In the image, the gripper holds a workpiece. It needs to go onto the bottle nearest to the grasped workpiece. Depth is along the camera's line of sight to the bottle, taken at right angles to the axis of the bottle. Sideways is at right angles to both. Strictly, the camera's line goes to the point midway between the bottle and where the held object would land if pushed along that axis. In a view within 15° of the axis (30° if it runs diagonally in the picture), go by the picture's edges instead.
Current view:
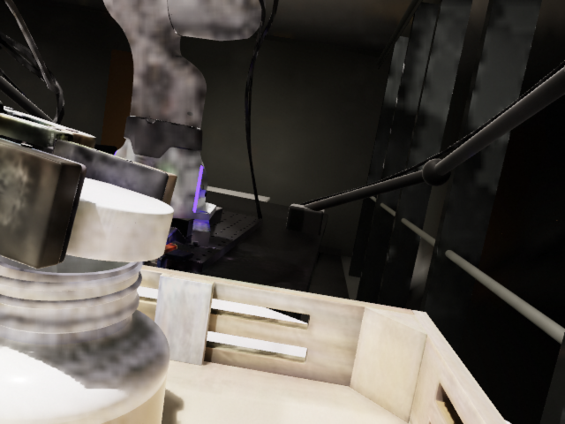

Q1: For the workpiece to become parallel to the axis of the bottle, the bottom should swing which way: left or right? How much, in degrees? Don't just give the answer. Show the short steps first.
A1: Bottom at [83, 234]
10 mm back along its center line: [93, 196]
If it were straight, that would be at [86, 195]
The difference has a component of 6.5 px right
At about 4.44 px/mm, that's 6.5 / 4.44 = 1.5 mm
Its upper end leans asin(1.5 / 10) = 9° that way, so its bottom points left
=> Right, 9°
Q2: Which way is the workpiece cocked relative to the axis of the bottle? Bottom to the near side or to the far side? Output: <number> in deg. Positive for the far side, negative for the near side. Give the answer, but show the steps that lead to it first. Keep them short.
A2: Bottom at [83, 234]
10 mm back along its center line: [93, 196]
If it were straight, that would be at [86, 195]
The difference has a component of 0.0 px to the far side
At about 0.66 px/mm, that's 0.0 / 0.66 = 0.0 mm
Its upper end leans asin(0.0 / 10) = 0° that way
=> 0
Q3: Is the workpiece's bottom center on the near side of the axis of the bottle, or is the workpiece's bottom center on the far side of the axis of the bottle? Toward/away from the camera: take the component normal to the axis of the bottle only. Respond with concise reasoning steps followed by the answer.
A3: Bottom at [83, 234], bottle at [69, 253]
Gap along the axis ≈ 5.6 mm
Pushed straight on, it lands at [81, 256]
Its miss has a component of 2.6 px to the near side
Scale that way ≈ 1.13 px/mm
Offset = 2.6 / 1.13 = 2.3 mm
=> Near side
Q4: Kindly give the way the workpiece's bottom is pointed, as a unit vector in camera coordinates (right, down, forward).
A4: [-0.28, 0.96, 0.08]
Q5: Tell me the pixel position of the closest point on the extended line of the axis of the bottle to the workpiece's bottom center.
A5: [71, 232]
